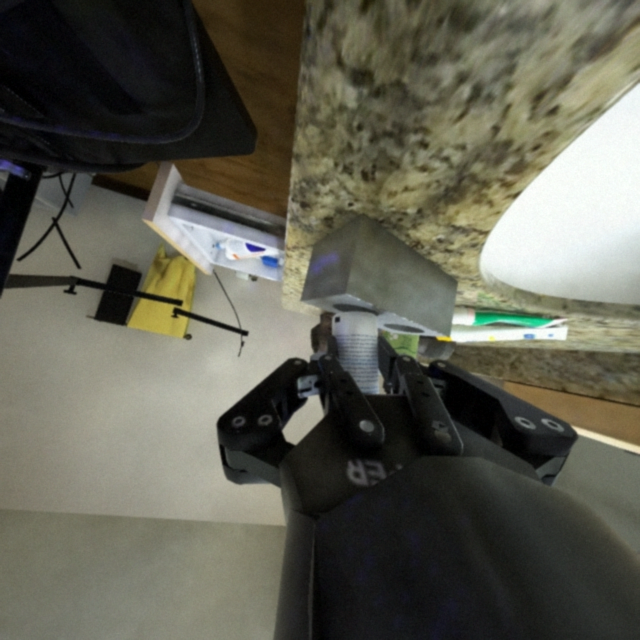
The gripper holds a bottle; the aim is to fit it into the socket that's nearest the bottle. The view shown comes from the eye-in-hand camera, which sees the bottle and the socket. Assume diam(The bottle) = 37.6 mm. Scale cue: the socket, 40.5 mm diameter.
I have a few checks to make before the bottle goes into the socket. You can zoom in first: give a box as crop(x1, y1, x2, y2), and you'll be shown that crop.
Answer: crop(300, 280, 410, 390)
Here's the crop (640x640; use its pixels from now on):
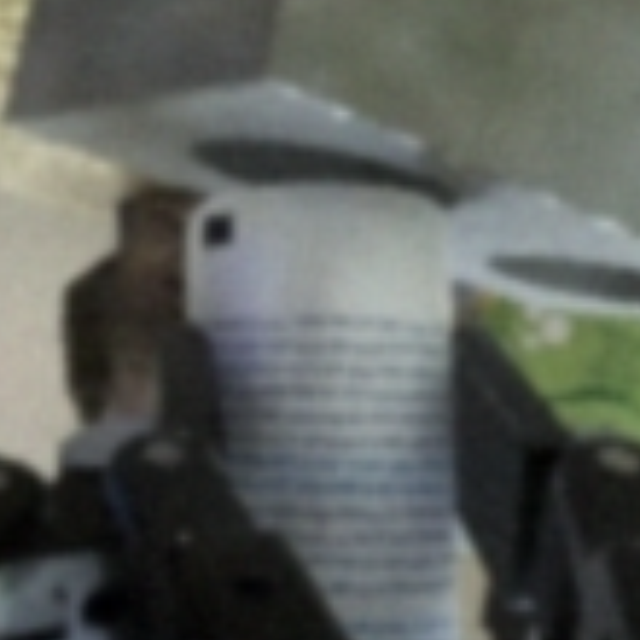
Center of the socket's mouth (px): [321, 178]
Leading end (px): [315, 204]
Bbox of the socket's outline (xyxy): [190, 138, 458, 213]
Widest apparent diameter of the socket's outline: 273 px
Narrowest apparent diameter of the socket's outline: 55 px
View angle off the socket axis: 78.3 degrees
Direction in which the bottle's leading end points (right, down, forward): [0.02, -0.99, 0.17]
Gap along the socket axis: 5 mm
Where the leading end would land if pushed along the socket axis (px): [322, 174]
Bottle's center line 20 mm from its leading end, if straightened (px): [288, 337]

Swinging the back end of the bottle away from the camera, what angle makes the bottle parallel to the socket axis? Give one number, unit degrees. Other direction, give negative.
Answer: 0.9

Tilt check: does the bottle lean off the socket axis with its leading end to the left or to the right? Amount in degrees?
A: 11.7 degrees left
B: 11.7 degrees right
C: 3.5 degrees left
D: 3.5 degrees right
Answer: A

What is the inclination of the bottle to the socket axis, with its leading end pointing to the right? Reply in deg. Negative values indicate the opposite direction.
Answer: -11.7

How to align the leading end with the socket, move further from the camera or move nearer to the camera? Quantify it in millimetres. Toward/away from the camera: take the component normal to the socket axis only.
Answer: Unclear from this view: somewhere between 8 mm nearer and 10 mm further. I'd look again from closer, or from another side.
